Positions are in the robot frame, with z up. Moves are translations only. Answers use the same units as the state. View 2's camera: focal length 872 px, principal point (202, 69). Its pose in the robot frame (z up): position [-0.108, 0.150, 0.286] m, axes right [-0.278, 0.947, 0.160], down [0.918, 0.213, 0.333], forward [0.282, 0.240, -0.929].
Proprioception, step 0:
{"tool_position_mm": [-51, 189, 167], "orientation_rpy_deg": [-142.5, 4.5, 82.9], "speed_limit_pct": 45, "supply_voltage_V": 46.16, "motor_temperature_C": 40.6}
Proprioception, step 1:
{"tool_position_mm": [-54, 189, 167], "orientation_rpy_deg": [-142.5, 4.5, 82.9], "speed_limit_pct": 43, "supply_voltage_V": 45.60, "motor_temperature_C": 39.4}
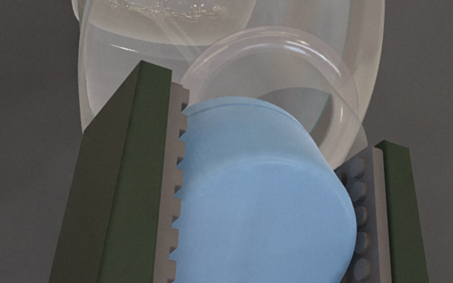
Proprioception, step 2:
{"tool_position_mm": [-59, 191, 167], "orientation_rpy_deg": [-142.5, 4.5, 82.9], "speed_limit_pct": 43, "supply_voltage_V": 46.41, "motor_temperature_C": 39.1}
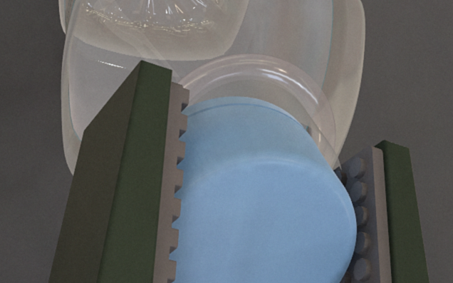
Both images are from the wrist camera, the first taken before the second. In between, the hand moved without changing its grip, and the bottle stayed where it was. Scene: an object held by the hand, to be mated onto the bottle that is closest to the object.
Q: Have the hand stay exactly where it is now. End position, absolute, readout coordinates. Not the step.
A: [-59, 191, 167]
